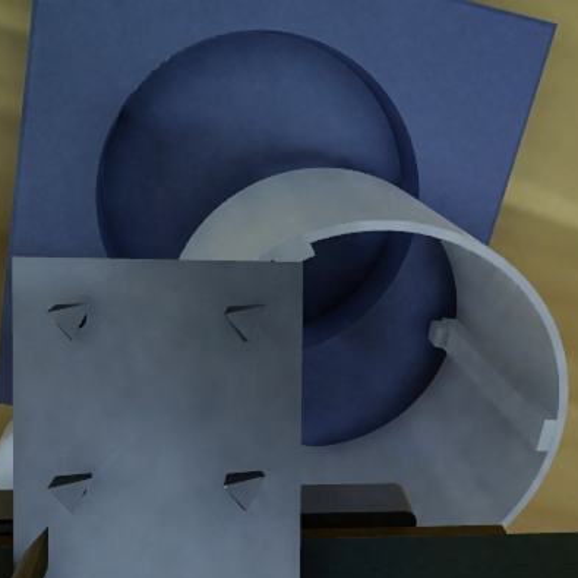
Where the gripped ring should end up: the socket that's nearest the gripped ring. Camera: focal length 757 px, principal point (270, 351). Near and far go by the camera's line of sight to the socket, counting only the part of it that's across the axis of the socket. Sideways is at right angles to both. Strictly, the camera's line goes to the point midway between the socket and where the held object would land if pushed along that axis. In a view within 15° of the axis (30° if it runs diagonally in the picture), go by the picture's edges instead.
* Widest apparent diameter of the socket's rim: 328 px
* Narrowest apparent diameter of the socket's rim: 321 px
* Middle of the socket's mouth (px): (261, 205)
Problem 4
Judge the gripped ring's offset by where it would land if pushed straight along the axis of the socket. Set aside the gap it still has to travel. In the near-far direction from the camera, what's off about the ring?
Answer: It's too far from the camera.
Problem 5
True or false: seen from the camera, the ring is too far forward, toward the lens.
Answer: False
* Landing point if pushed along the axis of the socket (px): (315, 317)
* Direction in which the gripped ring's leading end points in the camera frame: [-0.10, -0.37, 0.92]
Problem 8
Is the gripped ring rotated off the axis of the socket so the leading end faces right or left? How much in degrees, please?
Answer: 1 degree right
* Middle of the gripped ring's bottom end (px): (317, 320)
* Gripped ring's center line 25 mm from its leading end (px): (333, 355)
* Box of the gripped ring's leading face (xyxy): [165, 168, 463, 452]
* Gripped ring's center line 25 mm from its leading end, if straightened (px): (335, 353)
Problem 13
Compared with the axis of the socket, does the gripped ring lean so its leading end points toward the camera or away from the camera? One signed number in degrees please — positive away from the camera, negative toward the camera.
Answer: -1
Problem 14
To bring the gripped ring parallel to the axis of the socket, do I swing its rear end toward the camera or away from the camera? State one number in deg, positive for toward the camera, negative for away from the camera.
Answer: 1
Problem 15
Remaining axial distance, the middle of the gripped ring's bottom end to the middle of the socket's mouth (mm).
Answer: Unclear from nearly end-on: about 0 to 20 mm. A look from the side would settle it.
